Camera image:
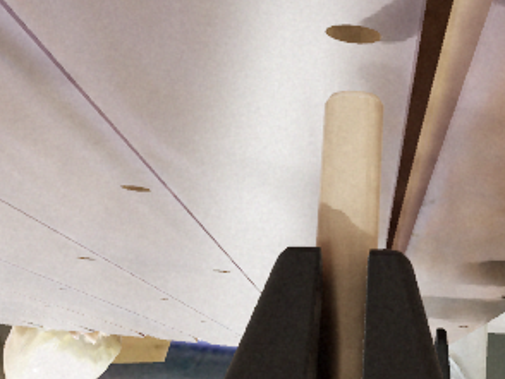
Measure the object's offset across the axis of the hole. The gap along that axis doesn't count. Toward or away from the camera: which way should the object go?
Toward the camera
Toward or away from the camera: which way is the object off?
Away from the camera
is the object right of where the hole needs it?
yes
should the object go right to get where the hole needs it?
no
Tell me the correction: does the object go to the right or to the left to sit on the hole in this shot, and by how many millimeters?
To the left, 0.8 millimeters
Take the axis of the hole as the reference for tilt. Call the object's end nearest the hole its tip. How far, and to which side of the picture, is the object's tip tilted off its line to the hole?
4° to the left
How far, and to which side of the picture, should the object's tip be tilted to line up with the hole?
4° to the right
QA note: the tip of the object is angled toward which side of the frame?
Left
